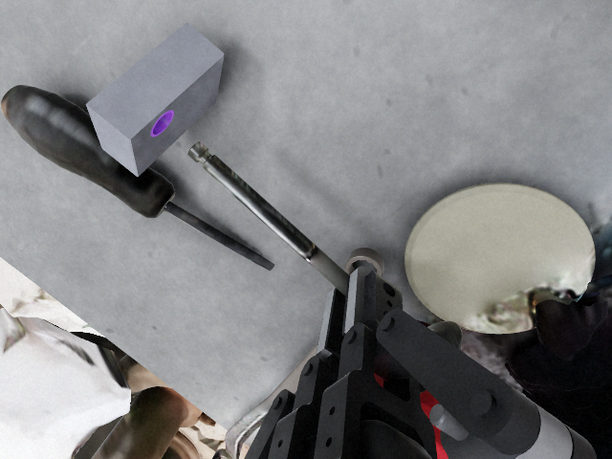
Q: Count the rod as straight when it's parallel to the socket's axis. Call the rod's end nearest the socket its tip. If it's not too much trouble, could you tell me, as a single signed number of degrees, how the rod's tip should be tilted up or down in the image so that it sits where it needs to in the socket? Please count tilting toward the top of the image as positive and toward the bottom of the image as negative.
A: -3°

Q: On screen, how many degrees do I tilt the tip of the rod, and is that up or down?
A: 3°, down
